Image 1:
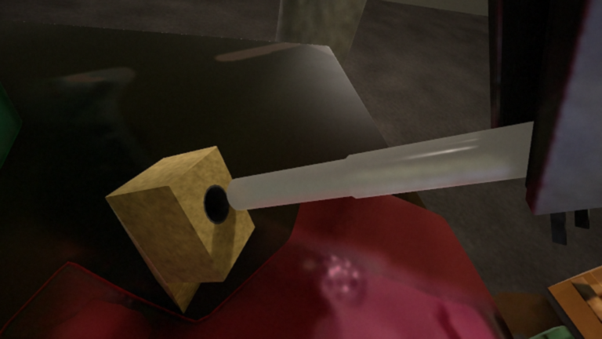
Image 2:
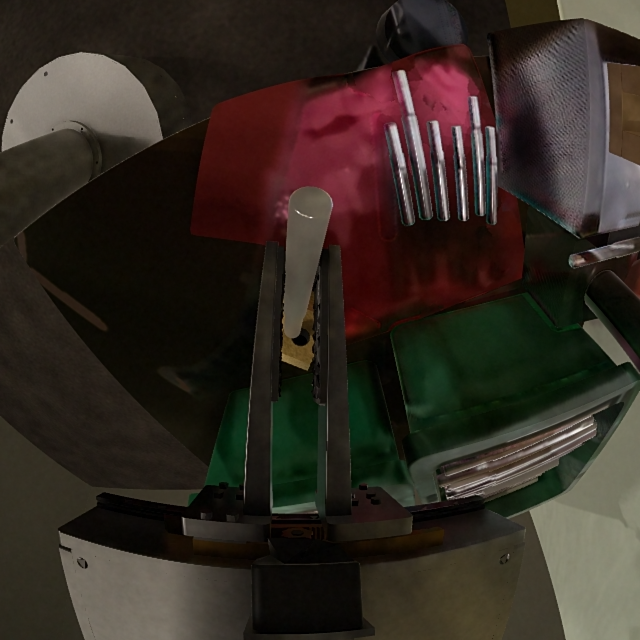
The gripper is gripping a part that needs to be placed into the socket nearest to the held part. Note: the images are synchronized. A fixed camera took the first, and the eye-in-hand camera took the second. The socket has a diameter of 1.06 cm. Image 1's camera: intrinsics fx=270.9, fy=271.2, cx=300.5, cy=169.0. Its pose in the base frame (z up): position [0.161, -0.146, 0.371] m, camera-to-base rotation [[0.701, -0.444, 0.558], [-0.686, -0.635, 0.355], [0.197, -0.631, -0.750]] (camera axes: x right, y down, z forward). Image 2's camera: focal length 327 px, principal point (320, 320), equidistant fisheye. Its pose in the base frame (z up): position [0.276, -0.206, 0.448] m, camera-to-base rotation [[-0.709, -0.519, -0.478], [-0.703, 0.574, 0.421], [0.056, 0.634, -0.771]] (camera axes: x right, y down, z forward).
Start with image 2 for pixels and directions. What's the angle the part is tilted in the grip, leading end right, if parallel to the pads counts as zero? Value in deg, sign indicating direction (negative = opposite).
0
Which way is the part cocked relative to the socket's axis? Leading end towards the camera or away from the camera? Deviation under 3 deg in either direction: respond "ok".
ok
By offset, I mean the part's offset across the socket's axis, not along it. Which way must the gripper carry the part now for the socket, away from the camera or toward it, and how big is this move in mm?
Toward the camera, 2.4 mm.
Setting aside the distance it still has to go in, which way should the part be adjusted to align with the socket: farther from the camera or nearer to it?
Nearer
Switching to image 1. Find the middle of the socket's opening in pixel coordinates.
(217, 204)
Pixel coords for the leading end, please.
(234, 194)
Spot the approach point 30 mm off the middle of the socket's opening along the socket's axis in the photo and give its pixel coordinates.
(313, 190)
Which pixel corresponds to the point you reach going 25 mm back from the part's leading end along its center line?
(309, 183)
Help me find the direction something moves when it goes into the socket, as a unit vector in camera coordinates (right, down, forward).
[-0.93, 0.16, 0.34]
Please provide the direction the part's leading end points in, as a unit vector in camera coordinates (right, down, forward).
[-0.92, 0.16, 0.35]
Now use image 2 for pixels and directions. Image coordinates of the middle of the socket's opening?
(300, 337)
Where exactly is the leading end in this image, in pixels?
(292, 330)
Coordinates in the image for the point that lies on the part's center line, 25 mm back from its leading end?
(293, 318)
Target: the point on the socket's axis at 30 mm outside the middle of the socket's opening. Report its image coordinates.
(304, 322)
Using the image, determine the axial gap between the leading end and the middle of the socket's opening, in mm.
2.3
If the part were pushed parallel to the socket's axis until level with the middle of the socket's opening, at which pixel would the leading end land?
(292, 331)
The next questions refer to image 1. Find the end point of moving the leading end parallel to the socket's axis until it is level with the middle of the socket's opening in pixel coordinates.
(228, 195)
